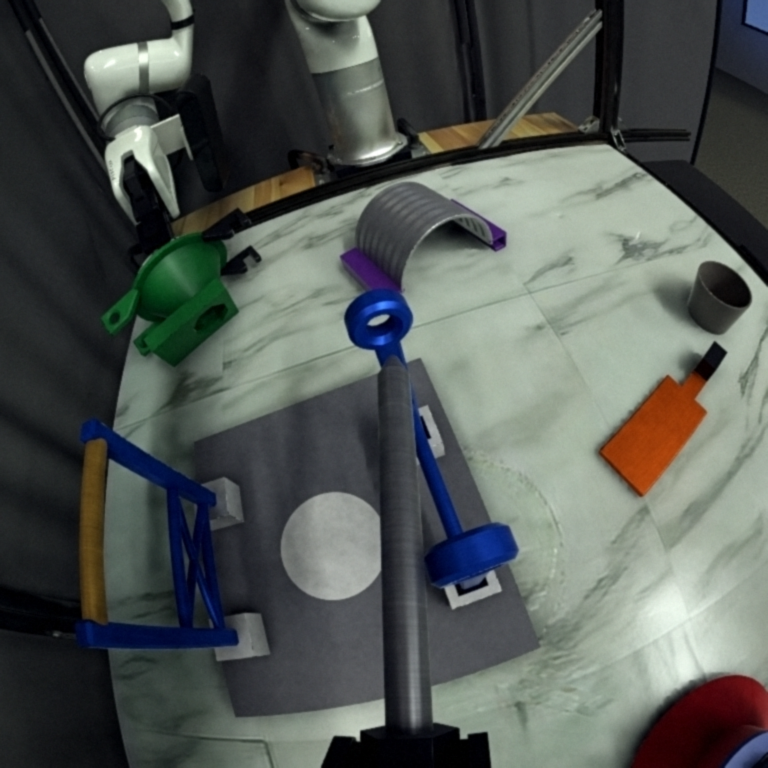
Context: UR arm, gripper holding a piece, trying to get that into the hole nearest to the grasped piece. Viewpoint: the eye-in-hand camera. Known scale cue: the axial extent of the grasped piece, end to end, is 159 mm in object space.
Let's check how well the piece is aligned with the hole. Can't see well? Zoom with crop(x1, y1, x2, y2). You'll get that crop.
crop(330, 290, 470, 430)
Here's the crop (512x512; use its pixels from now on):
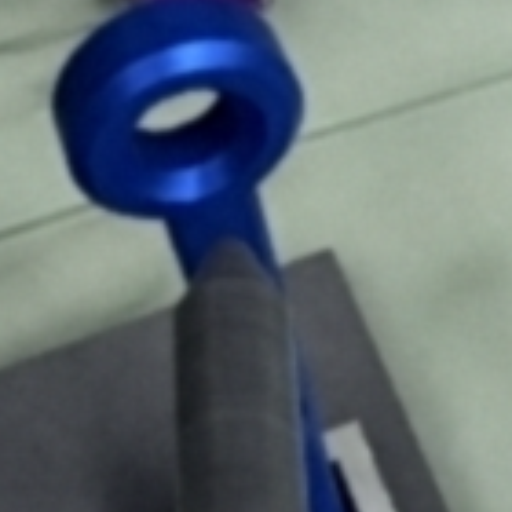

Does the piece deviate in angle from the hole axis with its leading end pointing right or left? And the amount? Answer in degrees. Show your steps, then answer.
Leading end at (228,249)
20 mm back along its center line: (236,400)
If it were straight, that would be at (289,402)
The difference has a component of 47.8 px left
At about 10.3 px/mm, that's 47.8 / 10.3 = 4.6 mm
Its back end leans asin(4.6 / 20) = 13° that way, so its leading end points right
=> Right, 13°

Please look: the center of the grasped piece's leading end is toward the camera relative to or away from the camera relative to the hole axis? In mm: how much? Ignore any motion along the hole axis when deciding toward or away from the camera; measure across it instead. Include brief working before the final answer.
Leading end at (228,249), hole at (192,147)
Gap along the axis ≈ 15.5 mm
Pushed straight in, it lands at (187,147)
Its miss has a component of 1.6 px toward the camera
Scale that way ≈ 5.87 px/mm
Offset = 1.6 / 5.87 = 0.3 mm
=> Toward, 0.3 mm

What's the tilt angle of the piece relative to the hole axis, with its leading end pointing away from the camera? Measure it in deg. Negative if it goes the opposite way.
+8

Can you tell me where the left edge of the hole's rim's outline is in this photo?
(123,174)

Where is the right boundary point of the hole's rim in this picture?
(261,119)

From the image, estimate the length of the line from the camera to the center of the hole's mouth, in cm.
16.0 cm

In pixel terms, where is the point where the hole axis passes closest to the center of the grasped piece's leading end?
(233,249)
